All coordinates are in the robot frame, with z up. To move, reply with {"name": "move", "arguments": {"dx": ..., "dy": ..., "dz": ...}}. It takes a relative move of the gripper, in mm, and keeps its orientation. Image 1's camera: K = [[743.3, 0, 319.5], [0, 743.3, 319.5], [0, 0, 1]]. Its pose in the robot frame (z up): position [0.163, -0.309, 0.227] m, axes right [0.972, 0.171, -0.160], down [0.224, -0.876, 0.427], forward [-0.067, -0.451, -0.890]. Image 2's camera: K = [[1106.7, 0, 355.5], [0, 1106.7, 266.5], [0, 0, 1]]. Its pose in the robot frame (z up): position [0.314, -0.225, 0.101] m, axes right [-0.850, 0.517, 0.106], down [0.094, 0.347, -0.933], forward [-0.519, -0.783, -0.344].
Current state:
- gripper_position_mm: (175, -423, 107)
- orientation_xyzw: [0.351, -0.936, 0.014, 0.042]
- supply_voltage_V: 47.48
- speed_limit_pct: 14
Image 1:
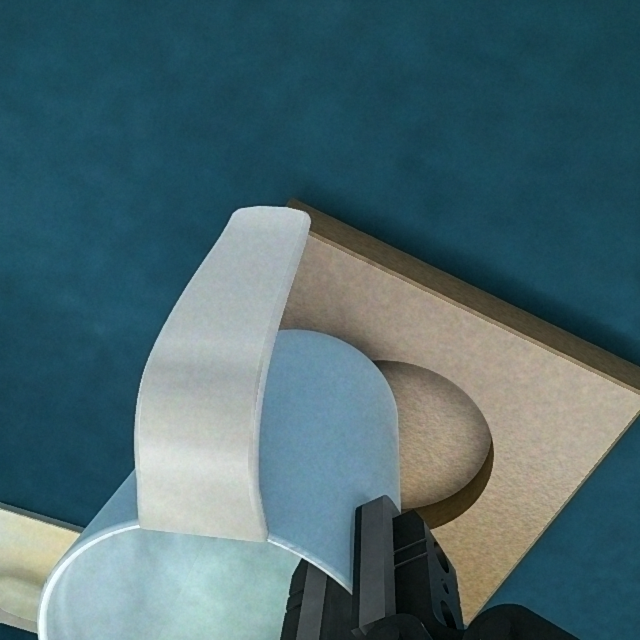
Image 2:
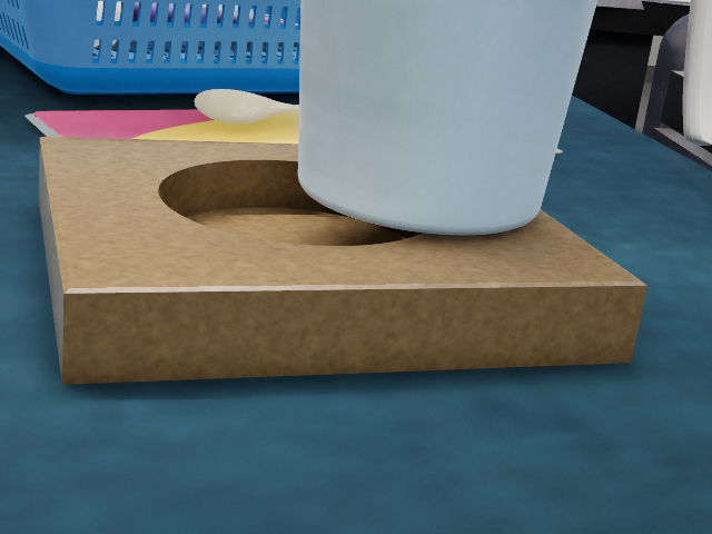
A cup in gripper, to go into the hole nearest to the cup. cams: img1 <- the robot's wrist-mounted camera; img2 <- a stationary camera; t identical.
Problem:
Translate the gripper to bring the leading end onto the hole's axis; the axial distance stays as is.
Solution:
{"name": "move", "arguments": {"dx": 30, "dy": -9, "dz": 0}}

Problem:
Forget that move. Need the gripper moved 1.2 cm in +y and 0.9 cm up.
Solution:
{"name": "move", "arguments": {"dx": 0, "dy": 12, "dz": 9}}
